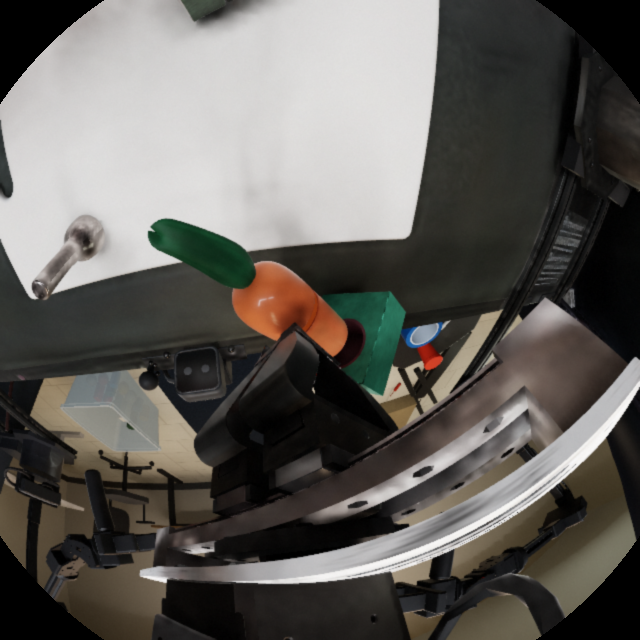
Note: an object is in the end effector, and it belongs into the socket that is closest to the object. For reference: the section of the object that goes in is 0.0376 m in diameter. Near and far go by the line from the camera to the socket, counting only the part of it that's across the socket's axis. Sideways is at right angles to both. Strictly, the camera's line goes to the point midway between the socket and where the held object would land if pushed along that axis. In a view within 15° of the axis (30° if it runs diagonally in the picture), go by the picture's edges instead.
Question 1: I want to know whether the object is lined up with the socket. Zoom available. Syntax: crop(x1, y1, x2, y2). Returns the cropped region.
crop(130, 140, 440, 450)
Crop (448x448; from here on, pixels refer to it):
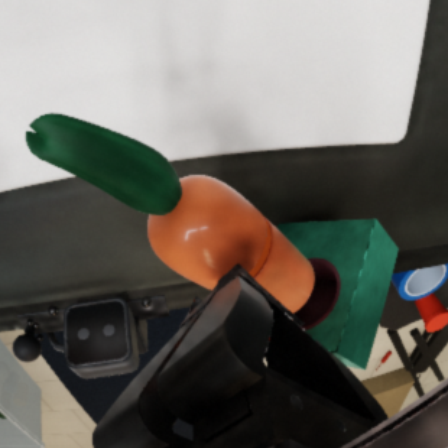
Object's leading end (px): [284, 285]
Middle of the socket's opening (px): [304, 293]
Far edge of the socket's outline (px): [283, 278]
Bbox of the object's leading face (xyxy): [256, 254, 315, 318]
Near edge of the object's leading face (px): [306, 302]
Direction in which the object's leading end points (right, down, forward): [0.56, 0.42, 0.71]
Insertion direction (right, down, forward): [0.60, 0.47, 0.65]
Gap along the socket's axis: 17.8 mm
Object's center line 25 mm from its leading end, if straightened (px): [251, 261]
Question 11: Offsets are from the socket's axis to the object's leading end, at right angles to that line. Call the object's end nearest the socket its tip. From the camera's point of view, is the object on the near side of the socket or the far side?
The near side.
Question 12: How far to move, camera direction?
2.4 mm away from the camera.
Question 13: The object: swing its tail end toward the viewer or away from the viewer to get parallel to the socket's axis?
Away
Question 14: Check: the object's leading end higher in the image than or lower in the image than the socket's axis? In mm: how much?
2.6 mm lower
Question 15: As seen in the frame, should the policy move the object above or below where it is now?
Above
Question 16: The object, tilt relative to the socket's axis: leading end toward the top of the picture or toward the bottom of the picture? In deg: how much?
1° up
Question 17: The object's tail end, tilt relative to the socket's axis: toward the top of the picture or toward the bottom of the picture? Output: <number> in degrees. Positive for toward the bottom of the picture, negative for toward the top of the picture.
1
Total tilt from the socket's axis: 5°
